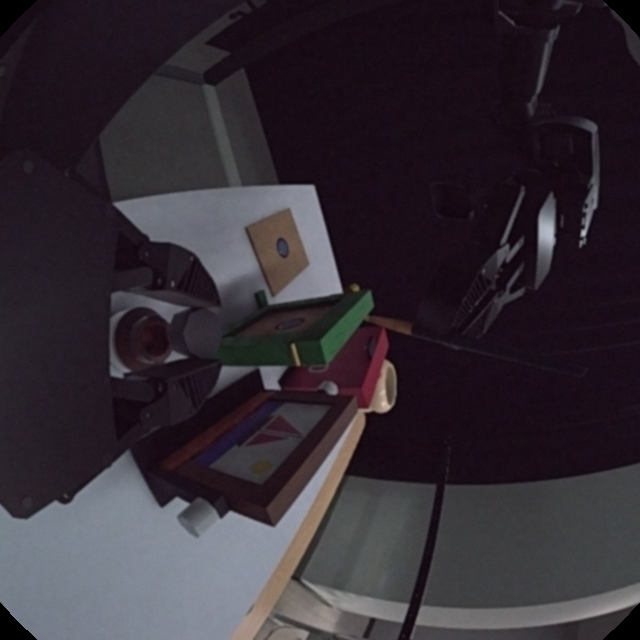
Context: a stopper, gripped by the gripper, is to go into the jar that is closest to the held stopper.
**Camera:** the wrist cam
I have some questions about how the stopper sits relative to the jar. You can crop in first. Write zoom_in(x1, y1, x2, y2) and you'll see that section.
zoom_in(110, 270, 220, 380)
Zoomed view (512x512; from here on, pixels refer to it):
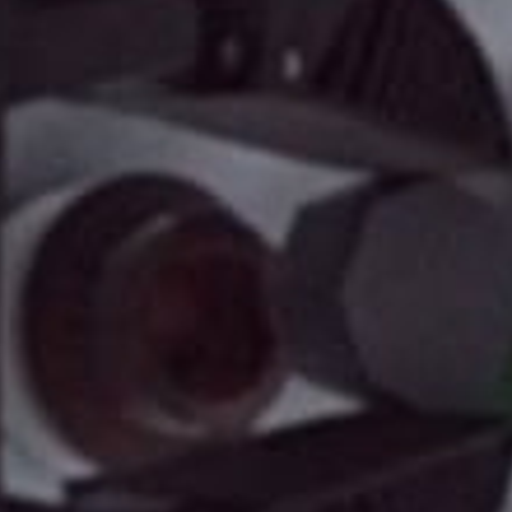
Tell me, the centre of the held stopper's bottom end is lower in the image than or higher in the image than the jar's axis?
higher
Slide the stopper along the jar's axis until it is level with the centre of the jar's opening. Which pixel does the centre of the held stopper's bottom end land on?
[240, 302]
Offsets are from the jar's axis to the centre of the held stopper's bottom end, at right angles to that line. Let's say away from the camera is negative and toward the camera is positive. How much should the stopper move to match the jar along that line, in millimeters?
+5.1 mm
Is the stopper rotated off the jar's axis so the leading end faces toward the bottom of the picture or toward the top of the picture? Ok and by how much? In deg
up, 4.0 deg
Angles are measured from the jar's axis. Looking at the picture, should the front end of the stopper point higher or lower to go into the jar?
lower
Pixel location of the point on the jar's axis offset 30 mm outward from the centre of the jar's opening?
[319, 310]
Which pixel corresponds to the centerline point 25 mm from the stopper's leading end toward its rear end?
[420, 293]
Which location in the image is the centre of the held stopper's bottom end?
[317, 293]
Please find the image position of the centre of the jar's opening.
[215, 321]
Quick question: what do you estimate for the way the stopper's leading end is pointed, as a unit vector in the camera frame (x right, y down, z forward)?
[-0.88, 0.03, 0.47]
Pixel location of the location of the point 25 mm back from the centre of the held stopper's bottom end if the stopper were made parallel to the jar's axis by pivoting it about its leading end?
[420, 280]
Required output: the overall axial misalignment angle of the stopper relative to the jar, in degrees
4.0 deg
